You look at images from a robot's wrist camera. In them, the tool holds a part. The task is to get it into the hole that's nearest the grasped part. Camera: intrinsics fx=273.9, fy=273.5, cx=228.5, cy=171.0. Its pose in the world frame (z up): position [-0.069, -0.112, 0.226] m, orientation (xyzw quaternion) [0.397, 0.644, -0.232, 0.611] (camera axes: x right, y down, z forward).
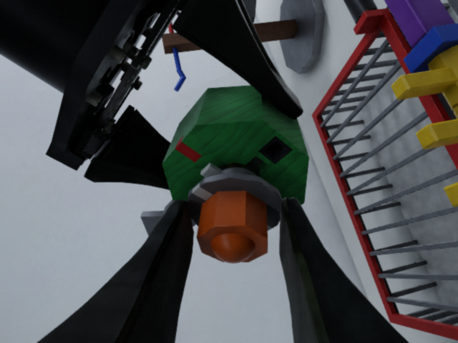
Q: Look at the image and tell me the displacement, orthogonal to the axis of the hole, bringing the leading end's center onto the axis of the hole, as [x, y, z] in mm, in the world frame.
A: [3.3, -0.1, 0.4]

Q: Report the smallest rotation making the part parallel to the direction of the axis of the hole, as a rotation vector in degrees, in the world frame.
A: [-1, -2, 7]

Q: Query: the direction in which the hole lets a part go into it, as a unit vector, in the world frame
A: [0.00, -0.96, -0.28]

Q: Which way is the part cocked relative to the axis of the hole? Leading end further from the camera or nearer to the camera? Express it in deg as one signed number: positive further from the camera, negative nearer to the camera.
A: -7

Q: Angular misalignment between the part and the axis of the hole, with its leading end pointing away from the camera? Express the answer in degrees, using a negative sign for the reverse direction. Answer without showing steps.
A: -7

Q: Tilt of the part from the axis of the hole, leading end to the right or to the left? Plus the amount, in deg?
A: 0°

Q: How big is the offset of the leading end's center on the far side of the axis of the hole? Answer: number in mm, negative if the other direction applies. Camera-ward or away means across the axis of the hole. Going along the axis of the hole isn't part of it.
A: -3.3

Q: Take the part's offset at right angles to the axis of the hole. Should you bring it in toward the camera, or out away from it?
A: Out away from it

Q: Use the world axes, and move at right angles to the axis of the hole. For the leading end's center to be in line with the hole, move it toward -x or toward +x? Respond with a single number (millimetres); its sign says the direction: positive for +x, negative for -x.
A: 3.3
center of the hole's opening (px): [236, 184]
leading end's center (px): [236, 183]
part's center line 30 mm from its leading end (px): [233, 241]
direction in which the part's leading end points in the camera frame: [0.06, -0.70, 0.71]
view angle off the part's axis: 47°
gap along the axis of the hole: 3.5 mm
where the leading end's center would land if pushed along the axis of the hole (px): [236, 178]
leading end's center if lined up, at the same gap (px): [235, 189]
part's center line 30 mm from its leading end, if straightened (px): [234, 235]
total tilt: 7°
